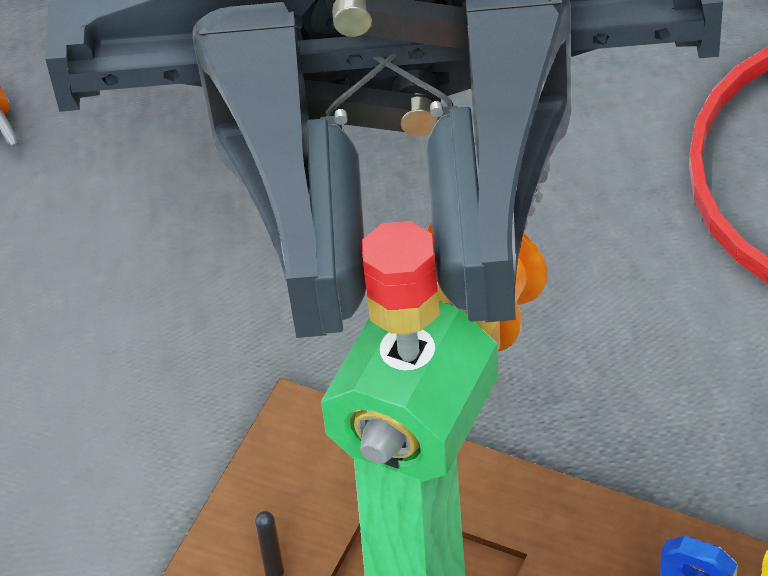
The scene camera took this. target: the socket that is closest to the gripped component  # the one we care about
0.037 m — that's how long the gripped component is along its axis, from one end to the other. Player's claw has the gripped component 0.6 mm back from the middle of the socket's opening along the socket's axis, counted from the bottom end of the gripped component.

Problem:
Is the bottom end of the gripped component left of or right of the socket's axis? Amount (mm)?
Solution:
0 mm
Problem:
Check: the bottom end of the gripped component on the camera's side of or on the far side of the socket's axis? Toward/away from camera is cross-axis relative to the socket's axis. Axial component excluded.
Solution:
Camera's side
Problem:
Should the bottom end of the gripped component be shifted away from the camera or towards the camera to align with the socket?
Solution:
Away
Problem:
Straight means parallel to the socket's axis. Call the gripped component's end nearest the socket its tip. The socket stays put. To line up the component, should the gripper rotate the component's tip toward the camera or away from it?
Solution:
Rotate the tip 5° away from the camera.
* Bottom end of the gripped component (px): [409, 356]
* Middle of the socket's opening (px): [407, 348]
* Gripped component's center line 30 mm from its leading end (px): [400, 268]
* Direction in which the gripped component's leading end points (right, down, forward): [0.08, 0.69, 0.72]
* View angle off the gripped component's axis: 42°
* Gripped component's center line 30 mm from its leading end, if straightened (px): [402, 276]
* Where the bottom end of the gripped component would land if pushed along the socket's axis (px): [409, 358]
